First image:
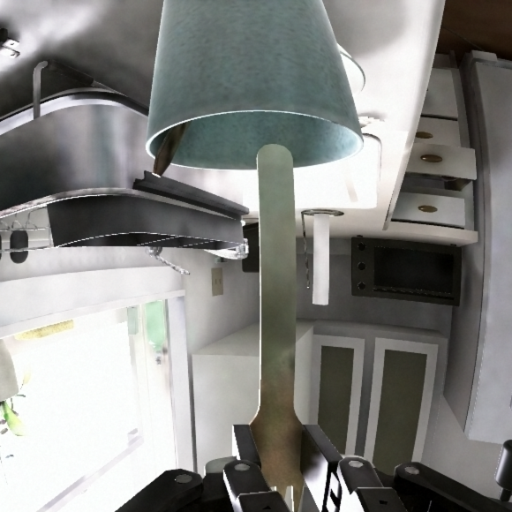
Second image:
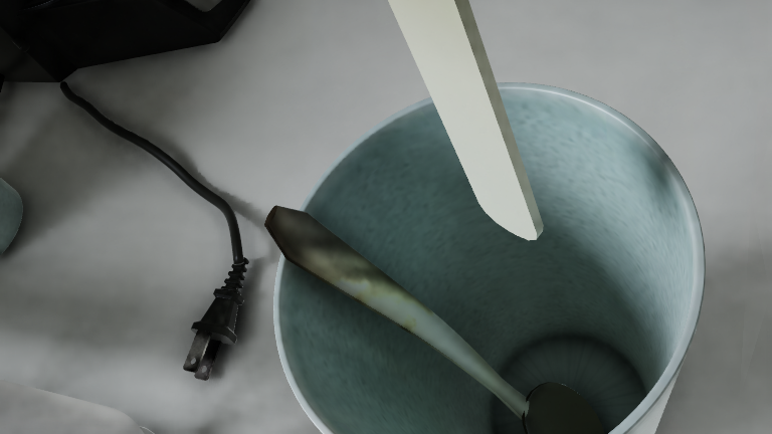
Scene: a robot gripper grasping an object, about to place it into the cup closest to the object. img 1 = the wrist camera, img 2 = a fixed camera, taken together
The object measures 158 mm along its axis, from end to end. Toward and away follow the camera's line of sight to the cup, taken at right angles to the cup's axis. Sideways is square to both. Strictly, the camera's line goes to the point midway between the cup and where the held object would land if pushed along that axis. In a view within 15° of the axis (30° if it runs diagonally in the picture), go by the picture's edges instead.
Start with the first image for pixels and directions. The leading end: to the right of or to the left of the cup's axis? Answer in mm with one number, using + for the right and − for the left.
+7.7
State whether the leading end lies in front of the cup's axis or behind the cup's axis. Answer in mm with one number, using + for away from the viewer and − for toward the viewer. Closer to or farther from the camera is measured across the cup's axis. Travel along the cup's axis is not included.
-9.0
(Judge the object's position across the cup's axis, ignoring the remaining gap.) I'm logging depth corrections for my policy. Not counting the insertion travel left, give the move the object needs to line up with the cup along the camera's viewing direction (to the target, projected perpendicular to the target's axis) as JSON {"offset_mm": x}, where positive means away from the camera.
{"offset_mm": 9.0}
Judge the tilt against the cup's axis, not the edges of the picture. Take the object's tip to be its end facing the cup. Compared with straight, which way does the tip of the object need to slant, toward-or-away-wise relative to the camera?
Toward the camera
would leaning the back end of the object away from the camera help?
yes
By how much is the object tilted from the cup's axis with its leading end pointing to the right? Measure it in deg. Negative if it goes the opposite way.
+1
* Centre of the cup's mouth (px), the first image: [255, 147]
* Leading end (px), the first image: [273, 144]
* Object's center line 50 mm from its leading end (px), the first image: [278, 263]
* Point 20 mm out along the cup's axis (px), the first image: [257, 190]
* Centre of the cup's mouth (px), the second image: [466, 260]
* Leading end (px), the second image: [516, 229]
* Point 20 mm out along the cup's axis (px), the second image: [436, 216]
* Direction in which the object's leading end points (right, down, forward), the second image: [0.34, 0.52, 0.79]
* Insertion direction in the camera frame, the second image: [0.36, 0.46, 0.81]
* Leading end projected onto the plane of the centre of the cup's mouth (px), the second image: [518, 233]
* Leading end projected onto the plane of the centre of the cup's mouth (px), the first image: [273, 140]
